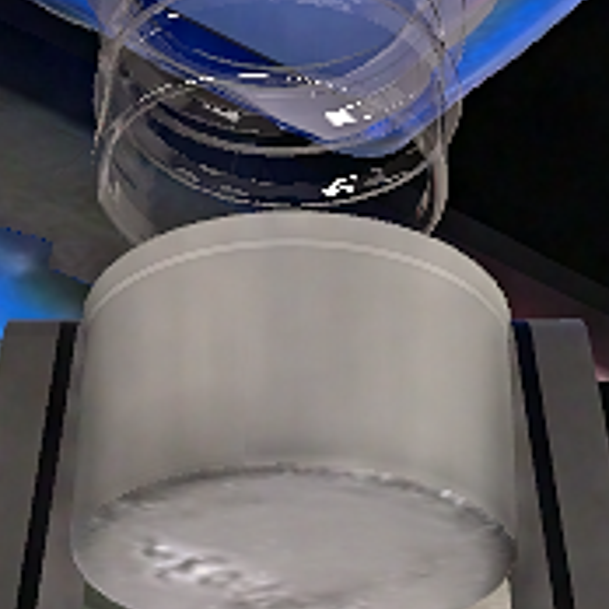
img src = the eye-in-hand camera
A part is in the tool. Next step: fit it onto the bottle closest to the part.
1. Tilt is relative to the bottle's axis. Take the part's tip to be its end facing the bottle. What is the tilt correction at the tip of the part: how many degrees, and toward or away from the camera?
4.2° away from the camera

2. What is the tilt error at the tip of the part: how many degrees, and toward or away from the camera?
4.2° toward the camera

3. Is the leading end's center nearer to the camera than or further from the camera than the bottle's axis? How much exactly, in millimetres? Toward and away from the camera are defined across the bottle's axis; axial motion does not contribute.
10 mm further
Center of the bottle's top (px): (268, 193)
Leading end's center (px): (296, 330)
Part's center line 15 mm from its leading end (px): (293, 475)
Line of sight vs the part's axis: 59.6°
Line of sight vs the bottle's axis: 50.8°
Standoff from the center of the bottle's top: 9 mm
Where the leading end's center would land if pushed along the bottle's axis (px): (298, 256)
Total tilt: 4.3°
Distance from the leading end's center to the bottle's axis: 10 mm
